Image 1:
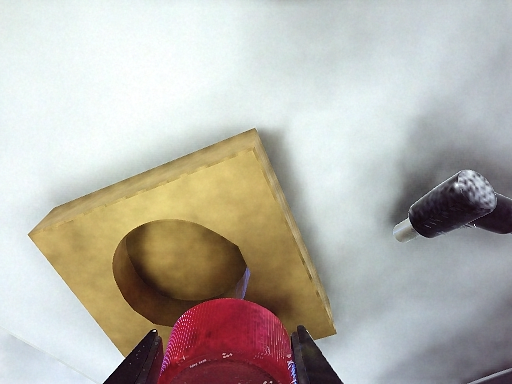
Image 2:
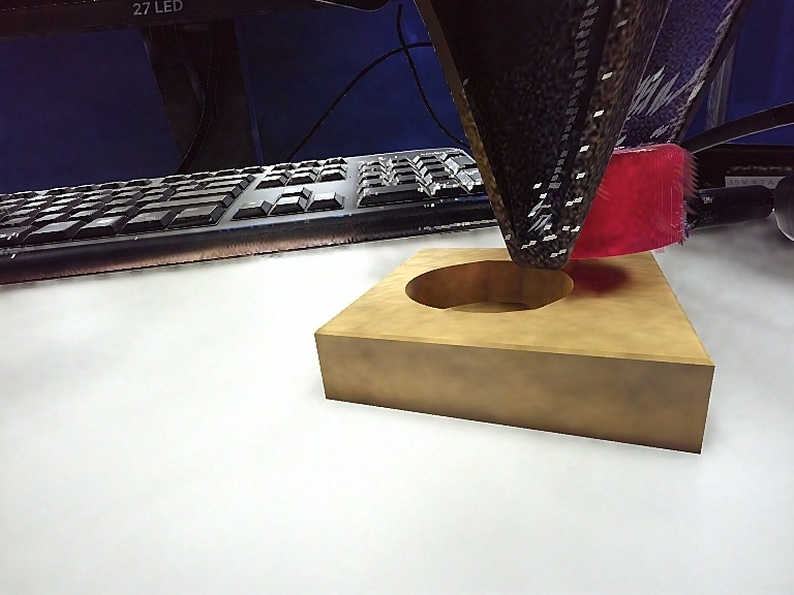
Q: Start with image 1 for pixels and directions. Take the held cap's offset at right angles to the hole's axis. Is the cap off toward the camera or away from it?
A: away
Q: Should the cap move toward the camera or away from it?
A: toward
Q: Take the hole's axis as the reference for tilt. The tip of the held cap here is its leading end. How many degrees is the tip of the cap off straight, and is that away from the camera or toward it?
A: 5°, away from the camera
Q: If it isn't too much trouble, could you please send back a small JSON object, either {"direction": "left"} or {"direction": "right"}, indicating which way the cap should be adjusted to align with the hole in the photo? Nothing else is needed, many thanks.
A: {"direction": "left"}
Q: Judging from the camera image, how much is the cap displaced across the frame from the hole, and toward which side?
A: 16.5 mm toward the right
